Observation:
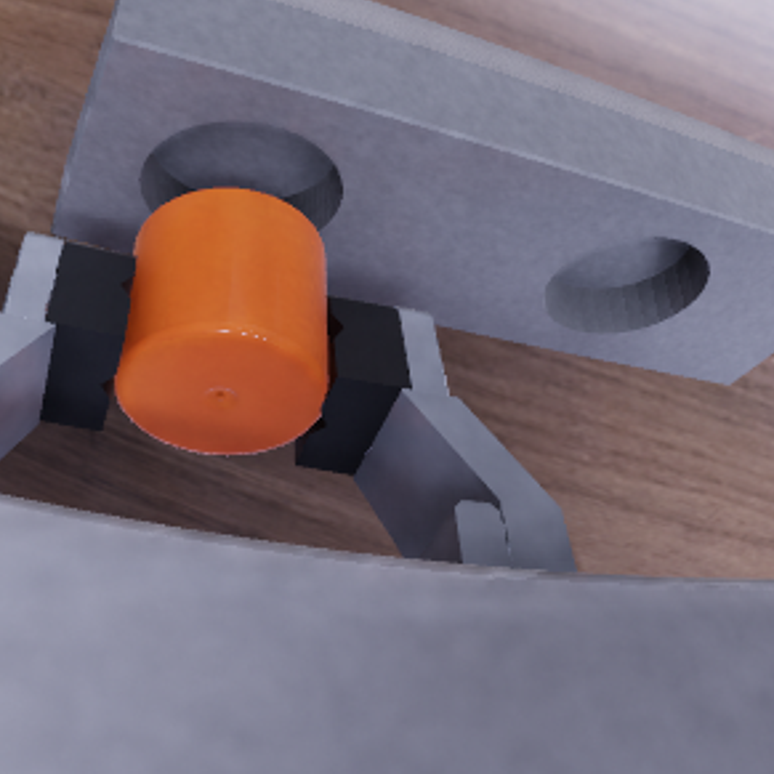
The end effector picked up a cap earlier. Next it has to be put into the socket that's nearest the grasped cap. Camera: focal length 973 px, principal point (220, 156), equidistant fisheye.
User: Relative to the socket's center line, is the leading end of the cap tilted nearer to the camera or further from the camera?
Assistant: further

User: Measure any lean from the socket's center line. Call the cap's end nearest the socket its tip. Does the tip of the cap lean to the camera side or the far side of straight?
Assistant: It leans to the far side, by 10°.

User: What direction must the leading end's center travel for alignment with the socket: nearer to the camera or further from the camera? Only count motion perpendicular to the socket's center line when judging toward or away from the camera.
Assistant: further
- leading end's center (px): (229, 259)
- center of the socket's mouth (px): (240, 191)
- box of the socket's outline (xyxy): [139, 121, 342, 250]
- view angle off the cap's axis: 45°
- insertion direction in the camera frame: [0.07, -0.75, 0.66]
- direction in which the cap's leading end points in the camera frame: [0.05, -0.63, 0.77]

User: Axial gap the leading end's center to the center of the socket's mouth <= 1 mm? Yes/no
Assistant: no
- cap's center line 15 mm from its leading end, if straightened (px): (222, 352)
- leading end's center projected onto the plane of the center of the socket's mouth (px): (236, 176)
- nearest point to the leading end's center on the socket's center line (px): (234, 272)
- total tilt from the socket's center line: 10°
